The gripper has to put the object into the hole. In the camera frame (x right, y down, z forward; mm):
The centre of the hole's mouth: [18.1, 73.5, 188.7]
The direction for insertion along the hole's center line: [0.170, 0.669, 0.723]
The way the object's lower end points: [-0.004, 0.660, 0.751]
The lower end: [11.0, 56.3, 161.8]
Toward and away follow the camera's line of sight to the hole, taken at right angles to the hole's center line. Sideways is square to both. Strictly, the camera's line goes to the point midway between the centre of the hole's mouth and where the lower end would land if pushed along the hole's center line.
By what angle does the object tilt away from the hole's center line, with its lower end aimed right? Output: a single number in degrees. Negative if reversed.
-9.5
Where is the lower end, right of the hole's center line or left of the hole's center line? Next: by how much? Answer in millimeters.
Left, 2.8 mm
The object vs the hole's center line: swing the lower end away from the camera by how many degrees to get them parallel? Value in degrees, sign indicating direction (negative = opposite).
-3.5
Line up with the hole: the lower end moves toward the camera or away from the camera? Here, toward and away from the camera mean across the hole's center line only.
Away
